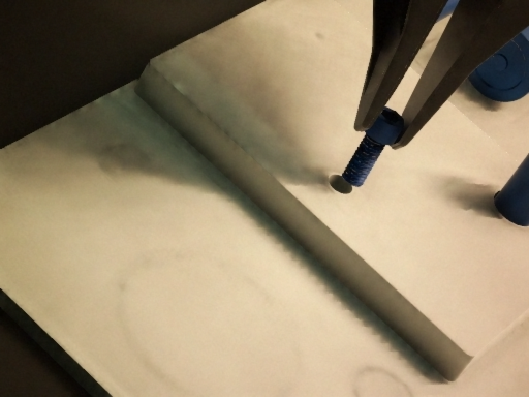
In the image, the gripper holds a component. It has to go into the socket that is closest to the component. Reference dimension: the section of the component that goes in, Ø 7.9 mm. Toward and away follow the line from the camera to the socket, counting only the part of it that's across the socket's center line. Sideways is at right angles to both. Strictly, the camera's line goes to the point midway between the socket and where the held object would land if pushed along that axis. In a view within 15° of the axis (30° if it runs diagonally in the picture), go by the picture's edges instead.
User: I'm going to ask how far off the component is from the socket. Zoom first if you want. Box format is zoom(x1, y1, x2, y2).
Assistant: zoom(310, 110, 430, 230)
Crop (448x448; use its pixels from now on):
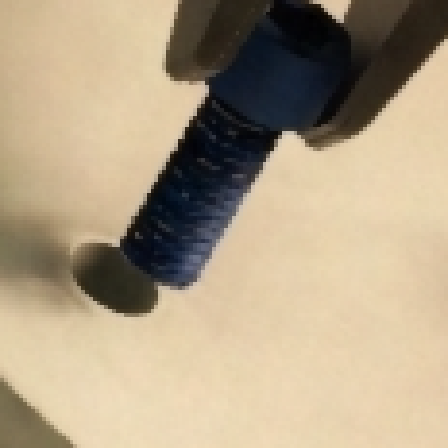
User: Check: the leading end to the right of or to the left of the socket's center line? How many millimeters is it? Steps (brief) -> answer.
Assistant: Leading end at (156,264), socket at (114,277)
Gap along the axis ≈ 3.3 mm
Pushed straight in, it lands at (139,288)
Its miss has a component of 26.7 px to the right
Scale that way ≈ 10.95 px/mm
Offset = 26.7 / 10.95 = 2.4 mm
Answer: 2.4 mm right
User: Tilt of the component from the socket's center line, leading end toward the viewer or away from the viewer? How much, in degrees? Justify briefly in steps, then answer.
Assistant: If it were straight, the component would be seen about 54° from end-on
It's seen about 64° from end-on
Its top leans 64 - 54 = 10° away from the viewer, so its leading end points toward the viewer
Answer: 10° toward
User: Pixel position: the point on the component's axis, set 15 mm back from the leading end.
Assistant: (231,135)
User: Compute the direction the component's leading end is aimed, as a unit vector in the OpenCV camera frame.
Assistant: [-0.44, 0.77, 0.46]
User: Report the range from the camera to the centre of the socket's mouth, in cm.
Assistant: 71.9 cm
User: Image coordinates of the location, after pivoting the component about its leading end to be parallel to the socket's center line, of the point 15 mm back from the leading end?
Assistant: (232,152)
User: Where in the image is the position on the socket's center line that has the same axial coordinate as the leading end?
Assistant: (131,253)
